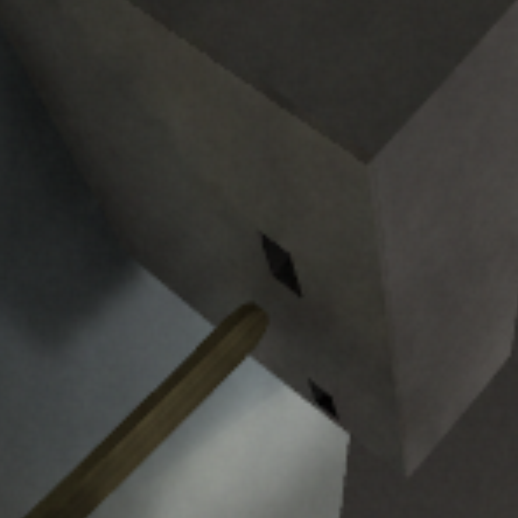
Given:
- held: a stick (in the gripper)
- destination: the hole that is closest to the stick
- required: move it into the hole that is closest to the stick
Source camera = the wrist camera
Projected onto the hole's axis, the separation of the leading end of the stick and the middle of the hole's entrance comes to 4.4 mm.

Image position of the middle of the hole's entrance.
(281, 265)
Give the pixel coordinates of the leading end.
(262, 310)
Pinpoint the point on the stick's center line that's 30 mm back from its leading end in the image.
(88, 486)
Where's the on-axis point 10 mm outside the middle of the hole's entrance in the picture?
(223, 326)
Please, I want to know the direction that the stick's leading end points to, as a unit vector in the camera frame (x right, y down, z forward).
[0.67, -0.62, 0.41]
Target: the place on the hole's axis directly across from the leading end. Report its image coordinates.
(255, 292)
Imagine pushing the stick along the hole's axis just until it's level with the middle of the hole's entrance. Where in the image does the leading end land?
(287, 285)
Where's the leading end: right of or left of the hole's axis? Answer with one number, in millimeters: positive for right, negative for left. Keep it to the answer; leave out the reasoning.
+2
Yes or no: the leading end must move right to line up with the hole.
No
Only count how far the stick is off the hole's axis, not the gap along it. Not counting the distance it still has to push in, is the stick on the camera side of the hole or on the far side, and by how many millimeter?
On the far side, 5 mm.
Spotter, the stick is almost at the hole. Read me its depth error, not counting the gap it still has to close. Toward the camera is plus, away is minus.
-5 mm
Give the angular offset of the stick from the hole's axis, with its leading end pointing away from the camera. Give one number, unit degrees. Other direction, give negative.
0
